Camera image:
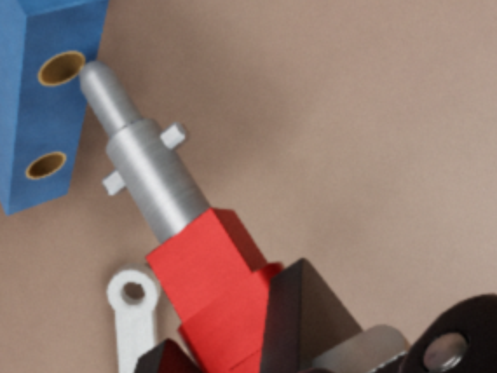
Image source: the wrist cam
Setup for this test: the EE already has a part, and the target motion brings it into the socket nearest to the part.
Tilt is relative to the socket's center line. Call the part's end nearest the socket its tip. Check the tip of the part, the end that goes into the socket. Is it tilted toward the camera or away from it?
Toward the camera
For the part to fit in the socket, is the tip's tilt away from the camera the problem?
No
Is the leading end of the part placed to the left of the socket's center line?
No
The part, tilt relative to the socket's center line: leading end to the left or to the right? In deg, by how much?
Left, 1.0°
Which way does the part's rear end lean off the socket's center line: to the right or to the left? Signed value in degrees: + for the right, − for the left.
1.0
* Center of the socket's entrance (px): x=61, y=68
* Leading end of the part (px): x=90, y=67
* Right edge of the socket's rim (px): x=81, y=57
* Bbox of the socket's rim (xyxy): [40, 53, 82, 83]
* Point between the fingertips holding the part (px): x=259, y=358
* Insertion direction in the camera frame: [-0.48, -0.74, 0.47]
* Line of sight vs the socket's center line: 56.9°
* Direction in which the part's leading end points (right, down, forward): [-0.50, -0.76, 0.41]
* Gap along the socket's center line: 3.1 mm
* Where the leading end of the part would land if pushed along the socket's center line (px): x=84, y=57
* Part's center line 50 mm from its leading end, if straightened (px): x=209, y=272
